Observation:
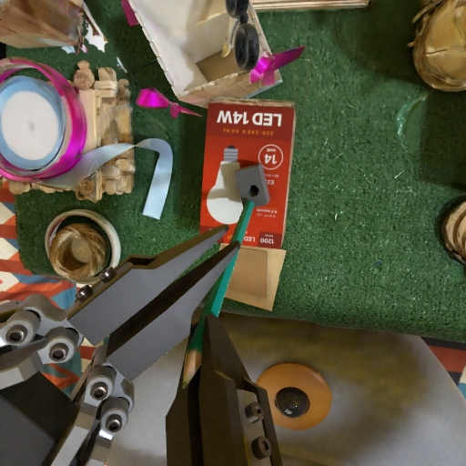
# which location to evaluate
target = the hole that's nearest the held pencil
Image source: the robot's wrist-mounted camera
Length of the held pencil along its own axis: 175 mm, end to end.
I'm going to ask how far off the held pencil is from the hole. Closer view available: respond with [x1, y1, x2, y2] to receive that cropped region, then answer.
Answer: [200, 140, 300, 240]
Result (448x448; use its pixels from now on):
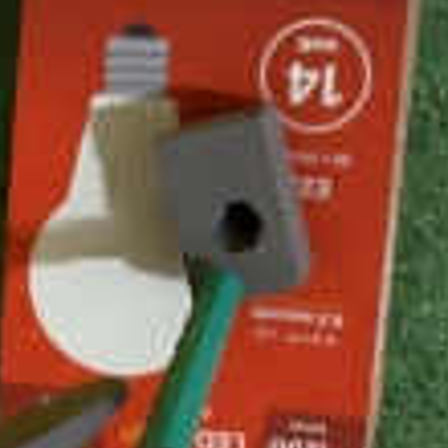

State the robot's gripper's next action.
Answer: Swing the held pencil's tail end 10° up in the image, pivoting on its leading end. Move the held pencil 1.5 mm right and 9.4 mm up in the image. Then slide it straight in.
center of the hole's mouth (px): [236, 227]
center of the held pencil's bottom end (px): [221, 288]
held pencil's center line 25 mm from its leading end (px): [201, 343]
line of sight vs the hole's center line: 11°
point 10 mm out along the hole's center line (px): [228, 235]
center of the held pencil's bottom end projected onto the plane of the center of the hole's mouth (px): [226, 280]
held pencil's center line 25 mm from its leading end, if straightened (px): [200, 316]
